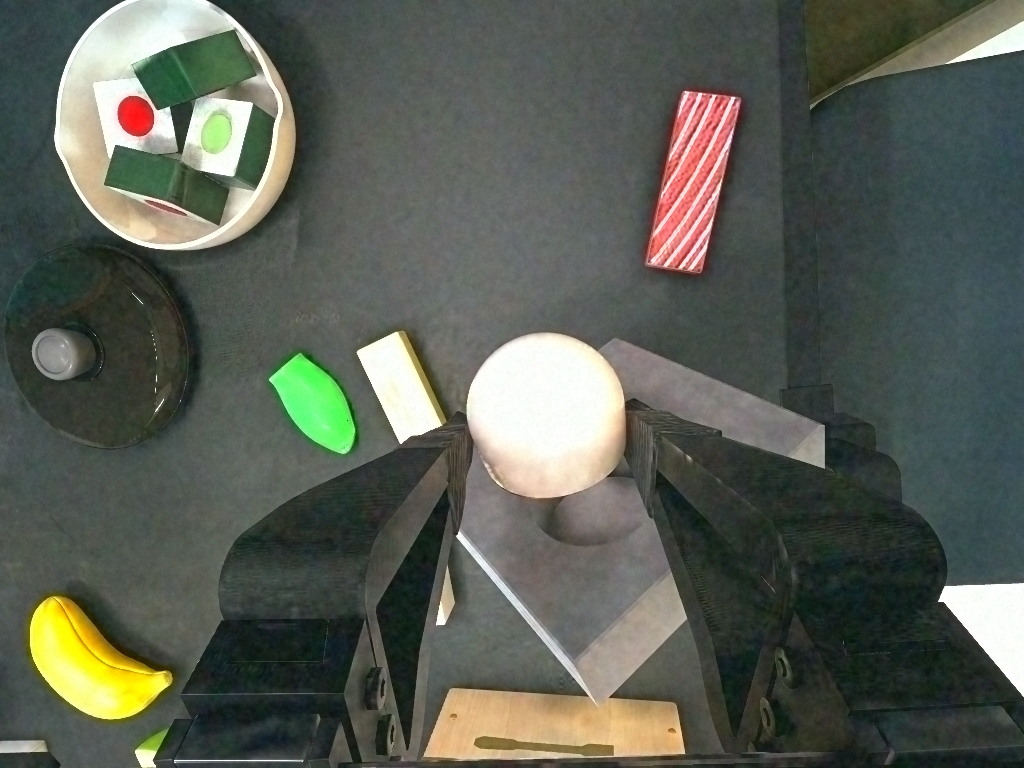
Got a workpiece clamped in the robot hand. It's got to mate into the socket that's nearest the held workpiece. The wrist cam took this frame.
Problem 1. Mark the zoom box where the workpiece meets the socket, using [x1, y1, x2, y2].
[420, 310, 830, 720]
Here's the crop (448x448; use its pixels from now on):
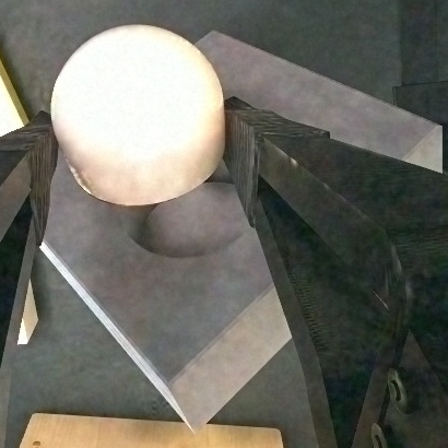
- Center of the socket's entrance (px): (189, 194)
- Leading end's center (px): (147, 151)
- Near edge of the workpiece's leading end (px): (167, 205)
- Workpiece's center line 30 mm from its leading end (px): (122, 45)
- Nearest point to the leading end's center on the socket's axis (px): (161, 118)
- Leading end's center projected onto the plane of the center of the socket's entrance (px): (178, 226)
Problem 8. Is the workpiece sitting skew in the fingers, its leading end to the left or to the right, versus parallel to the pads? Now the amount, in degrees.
Right, 10°
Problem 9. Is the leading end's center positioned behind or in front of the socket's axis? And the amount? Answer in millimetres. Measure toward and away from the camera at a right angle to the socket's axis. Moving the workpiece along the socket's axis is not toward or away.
In front, 9.2 mm
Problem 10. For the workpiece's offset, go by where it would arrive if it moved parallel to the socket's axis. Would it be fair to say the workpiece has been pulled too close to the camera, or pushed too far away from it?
pulled
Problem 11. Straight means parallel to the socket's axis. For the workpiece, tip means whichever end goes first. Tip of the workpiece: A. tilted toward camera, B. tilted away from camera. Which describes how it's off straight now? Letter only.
A
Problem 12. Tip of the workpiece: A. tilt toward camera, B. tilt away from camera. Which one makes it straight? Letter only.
B
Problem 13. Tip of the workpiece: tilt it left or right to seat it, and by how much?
Right by 7°
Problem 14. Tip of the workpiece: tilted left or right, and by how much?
Left by 7°
